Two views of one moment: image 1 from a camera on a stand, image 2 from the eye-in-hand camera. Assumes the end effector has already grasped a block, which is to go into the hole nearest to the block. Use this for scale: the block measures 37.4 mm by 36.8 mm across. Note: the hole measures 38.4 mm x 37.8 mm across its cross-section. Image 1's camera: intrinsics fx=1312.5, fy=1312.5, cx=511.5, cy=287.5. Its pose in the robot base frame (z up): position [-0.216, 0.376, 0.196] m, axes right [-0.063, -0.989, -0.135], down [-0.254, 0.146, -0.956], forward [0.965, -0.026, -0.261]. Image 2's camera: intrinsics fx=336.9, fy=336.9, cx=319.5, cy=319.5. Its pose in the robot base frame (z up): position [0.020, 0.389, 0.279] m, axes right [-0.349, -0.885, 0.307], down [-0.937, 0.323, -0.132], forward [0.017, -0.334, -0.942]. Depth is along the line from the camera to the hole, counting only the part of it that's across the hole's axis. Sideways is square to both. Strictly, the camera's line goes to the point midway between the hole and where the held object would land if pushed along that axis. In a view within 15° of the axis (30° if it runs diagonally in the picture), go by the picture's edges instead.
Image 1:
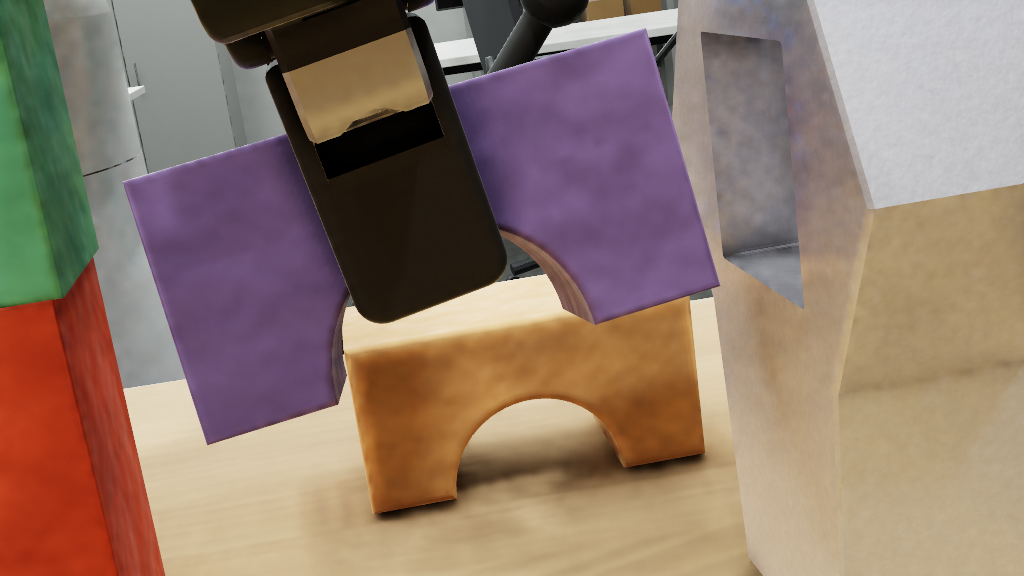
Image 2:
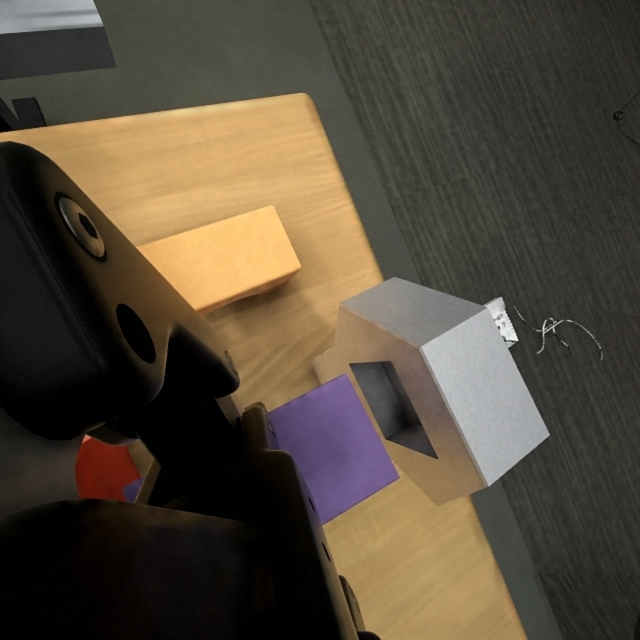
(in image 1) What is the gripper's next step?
Tilt the block's tail end 7.4° up in the image and 2.1° toward the camera, pivoting on its leading end. Roll it 10.7° clockwise, as seen from its tail end. Shift the block 2.0 mm down in the image and 0.5 mm toward the camera. Then slide it straight in.

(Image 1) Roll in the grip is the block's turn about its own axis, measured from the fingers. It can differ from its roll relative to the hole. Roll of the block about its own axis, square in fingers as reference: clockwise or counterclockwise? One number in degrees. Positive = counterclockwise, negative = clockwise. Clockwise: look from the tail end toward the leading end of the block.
+13.7
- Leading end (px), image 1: (658, 163)
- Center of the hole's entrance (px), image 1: (748, 161)
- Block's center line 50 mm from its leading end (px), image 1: (342, 258)
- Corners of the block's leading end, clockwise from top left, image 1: (604, 59), (647, 26), (722, 286), (667, 275)
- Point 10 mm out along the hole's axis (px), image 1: (686, 171)
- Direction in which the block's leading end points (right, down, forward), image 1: [0.95, -0.29, 0.07]
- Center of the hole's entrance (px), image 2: (387, 405)
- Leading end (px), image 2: (359, 422)
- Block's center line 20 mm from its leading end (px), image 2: (312, 448)
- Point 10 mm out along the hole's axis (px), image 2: (367, 418)
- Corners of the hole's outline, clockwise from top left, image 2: (348, 363), (390, 360), (439, 460), (385, 439)
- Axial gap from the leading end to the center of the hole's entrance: 14.0 mm
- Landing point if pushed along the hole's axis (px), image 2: (388, 403)
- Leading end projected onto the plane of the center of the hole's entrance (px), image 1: (745, 149)

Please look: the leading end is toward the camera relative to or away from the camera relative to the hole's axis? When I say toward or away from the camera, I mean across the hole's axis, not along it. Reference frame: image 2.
Toward
